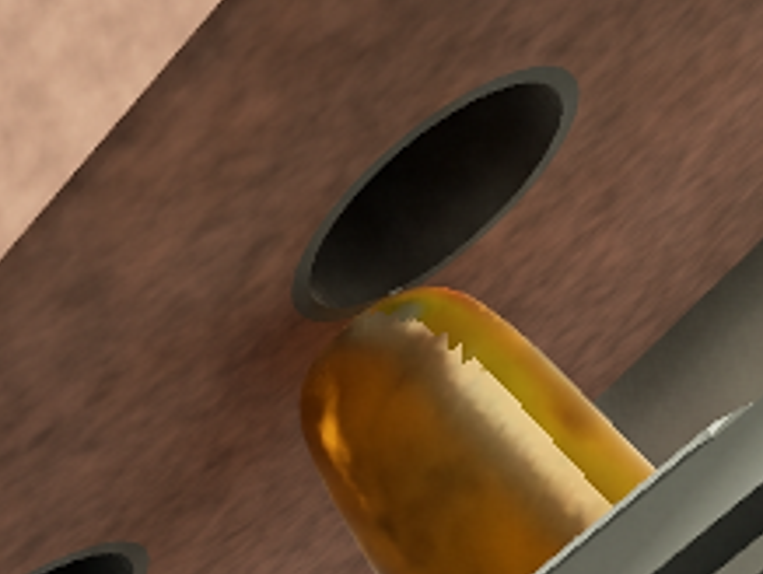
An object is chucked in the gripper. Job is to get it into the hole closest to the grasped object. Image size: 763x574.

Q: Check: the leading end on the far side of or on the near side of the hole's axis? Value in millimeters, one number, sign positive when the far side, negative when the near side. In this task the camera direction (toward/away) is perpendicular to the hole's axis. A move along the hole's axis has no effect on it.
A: 6.1
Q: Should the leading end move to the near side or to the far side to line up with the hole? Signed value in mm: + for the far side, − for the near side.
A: -6.1
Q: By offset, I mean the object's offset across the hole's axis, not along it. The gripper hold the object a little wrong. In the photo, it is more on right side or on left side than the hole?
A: Left side
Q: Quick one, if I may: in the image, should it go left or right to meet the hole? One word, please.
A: right
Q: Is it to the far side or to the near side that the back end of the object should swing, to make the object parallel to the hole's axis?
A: Near side
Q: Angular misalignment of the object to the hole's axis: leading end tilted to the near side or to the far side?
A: Near side
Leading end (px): (355, 325)
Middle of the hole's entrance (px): (437, 198)
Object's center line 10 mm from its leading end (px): (429, 418)
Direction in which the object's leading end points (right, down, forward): [-0.62, -0.77, 0.14]
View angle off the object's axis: 79 degrees
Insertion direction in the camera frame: [-0.59, -0.75, 0.29]
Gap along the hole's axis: 1.7 mm
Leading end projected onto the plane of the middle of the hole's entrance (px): (343, 310)
